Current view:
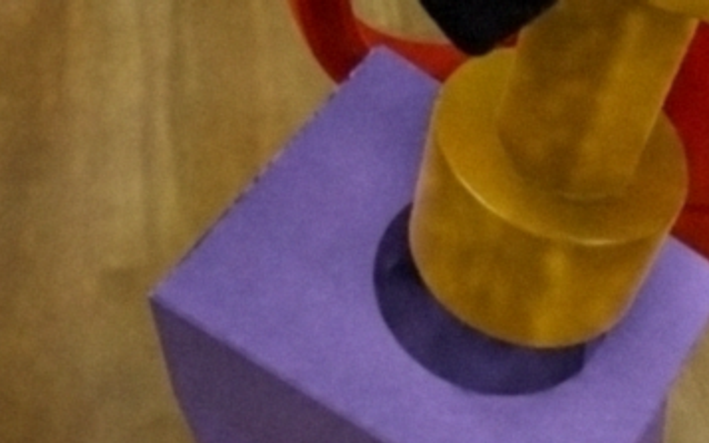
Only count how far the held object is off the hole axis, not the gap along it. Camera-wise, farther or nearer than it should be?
Farther

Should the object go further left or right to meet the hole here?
left

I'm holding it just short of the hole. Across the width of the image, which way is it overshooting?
To the right.

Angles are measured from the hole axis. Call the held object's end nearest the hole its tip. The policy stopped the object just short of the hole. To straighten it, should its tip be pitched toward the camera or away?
Its tip should be pitched away from the camera.

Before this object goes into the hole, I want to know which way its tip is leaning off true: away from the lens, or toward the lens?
Toward the lens

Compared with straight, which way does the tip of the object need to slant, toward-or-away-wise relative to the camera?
Away from the camera
